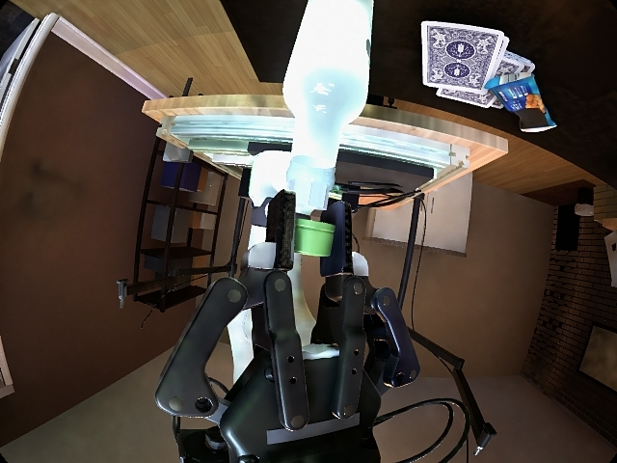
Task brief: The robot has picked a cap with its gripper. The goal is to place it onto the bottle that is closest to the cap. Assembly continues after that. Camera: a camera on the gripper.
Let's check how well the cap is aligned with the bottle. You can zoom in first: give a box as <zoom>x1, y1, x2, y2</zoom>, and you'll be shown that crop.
<zoom>260, 180, 360, 280</zoom>
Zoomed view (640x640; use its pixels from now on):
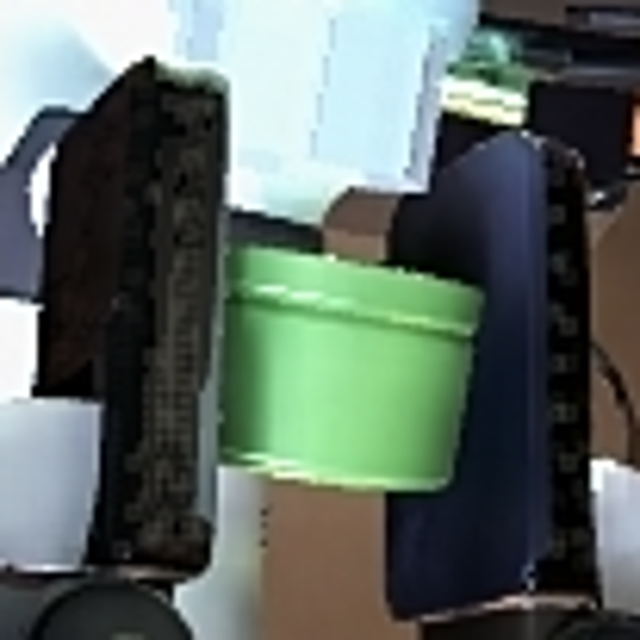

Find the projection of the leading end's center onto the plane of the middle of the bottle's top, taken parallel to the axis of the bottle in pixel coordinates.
(327, 170)

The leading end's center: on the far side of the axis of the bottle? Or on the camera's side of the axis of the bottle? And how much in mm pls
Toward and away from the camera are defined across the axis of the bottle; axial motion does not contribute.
Unclear from this view: somewhere between 12.0 mm to the camera's side and 12.0 mm to the far side. I'd look again from closer, or from another side.

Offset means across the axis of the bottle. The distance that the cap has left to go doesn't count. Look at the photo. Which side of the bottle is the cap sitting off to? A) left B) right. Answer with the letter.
B

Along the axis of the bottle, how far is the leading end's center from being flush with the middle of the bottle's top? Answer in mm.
7.4 mm

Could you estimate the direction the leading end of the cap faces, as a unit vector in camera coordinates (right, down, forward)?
[0.16, -0.99, 0.00]

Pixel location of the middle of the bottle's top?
(291, 167)

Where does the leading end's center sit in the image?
(311, 262)

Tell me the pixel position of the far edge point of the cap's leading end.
(309, 269)

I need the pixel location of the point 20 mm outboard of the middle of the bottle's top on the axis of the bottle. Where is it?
(251, 411)
